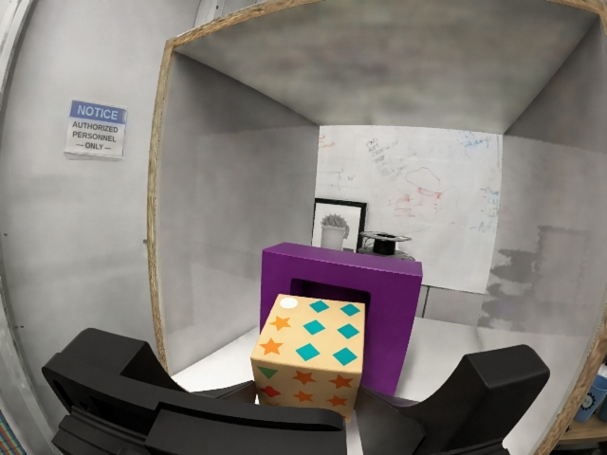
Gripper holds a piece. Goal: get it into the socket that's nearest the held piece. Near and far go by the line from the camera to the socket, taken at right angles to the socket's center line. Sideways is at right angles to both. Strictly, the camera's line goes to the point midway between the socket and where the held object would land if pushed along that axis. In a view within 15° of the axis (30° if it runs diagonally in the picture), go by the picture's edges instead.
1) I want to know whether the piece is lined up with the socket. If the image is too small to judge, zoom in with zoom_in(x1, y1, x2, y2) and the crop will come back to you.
zoom_in(220, 230, 430, 440)
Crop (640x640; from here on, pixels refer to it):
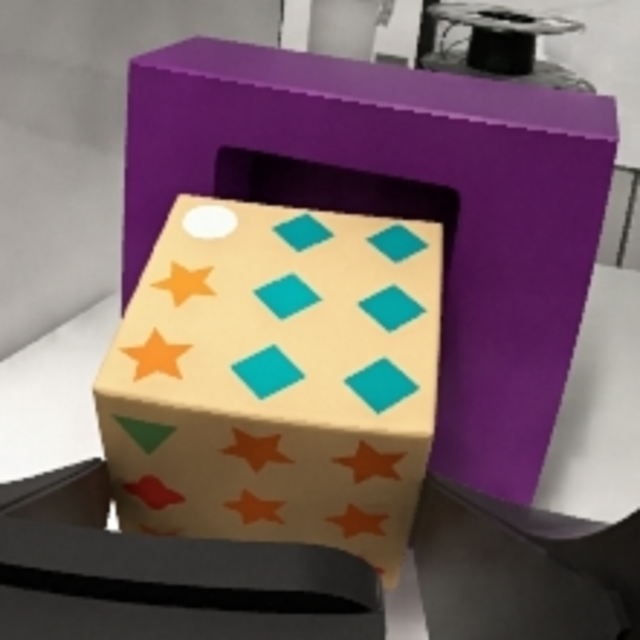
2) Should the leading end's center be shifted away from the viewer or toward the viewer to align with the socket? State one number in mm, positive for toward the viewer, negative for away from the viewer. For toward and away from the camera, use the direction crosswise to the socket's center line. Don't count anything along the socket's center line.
-0.4
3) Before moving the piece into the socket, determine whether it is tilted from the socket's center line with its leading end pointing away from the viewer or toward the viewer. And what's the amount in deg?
9 degrees toward
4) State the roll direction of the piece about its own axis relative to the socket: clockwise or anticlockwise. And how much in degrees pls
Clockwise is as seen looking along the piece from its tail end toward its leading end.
1 degree clockwise
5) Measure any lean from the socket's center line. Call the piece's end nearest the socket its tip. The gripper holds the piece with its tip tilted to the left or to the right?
The tip is tilted to the left.
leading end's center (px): [304, 302]
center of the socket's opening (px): [322, 281]
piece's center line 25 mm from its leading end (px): [286, 381]
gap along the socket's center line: 13.3 mm
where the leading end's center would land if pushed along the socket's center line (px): [322, 279]
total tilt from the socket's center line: 20 degrees
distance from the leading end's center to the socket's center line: 0.6 mm
